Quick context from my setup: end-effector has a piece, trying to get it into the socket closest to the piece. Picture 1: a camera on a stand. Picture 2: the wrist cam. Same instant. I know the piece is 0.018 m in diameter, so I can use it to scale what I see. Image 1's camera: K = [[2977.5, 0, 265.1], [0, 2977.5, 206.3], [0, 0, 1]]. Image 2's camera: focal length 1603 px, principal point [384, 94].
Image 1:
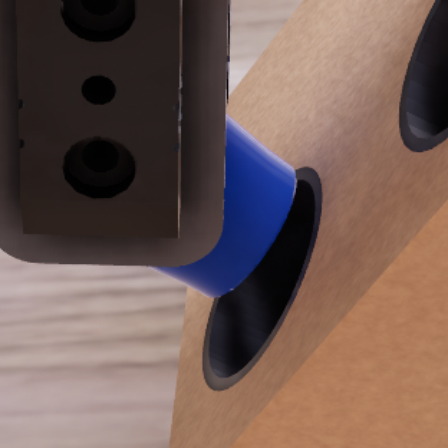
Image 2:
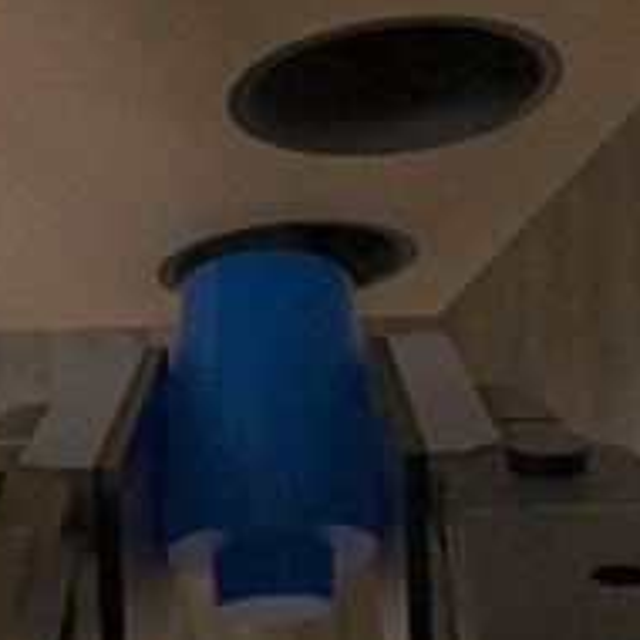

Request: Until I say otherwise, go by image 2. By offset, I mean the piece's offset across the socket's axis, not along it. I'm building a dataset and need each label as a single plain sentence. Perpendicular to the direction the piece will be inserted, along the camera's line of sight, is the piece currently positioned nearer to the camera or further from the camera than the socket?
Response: It is positioned nearer to the camera.
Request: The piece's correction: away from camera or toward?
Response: Away from the camera.
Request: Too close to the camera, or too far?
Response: Too close.
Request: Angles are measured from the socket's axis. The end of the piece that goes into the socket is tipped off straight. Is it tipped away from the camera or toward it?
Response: away
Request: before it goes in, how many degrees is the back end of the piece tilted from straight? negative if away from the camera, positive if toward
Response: +7°
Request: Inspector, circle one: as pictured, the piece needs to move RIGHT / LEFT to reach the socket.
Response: Right
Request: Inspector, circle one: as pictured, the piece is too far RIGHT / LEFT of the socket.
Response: Left
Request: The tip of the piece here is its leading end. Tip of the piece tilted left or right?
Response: Right
